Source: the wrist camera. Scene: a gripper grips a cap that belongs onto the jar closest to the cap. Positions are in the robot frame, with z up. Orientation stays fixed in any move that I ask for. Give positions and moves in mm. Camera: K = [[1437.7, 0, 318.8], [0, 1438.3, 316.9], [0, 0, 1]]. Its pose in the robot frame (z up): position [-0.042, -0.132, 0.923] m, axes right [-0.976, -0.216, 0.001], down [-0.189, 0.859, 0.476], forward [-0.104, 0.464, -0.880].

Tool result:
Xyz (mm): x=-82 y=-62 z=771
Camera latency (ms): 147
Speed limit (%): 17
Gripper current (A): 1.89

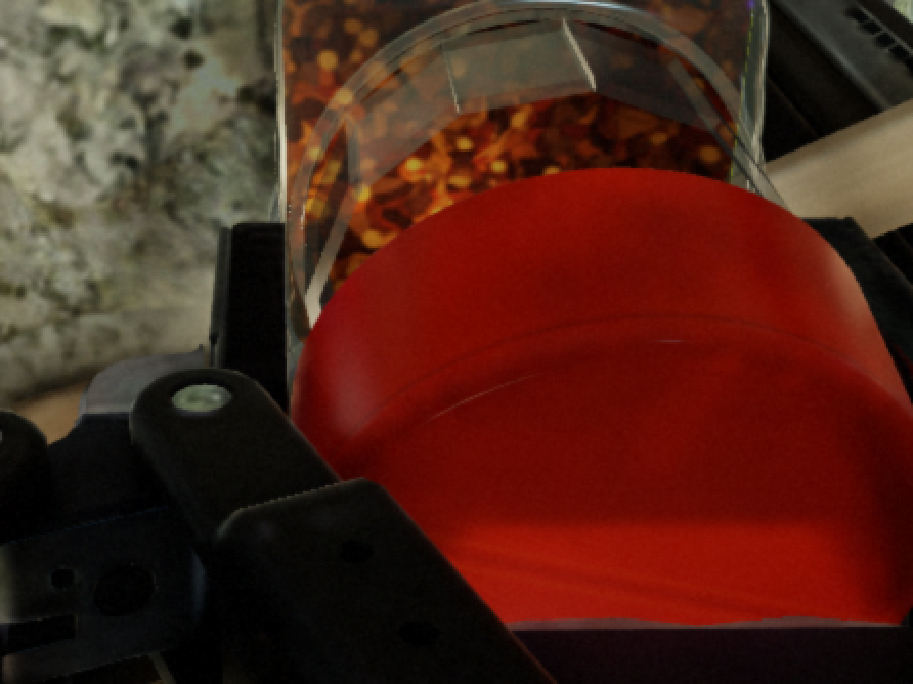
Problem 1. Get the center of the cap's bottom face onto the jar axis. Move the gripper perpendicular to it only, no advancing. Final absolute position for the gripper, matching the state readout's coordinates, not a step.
x=-79 y=-67 z=771
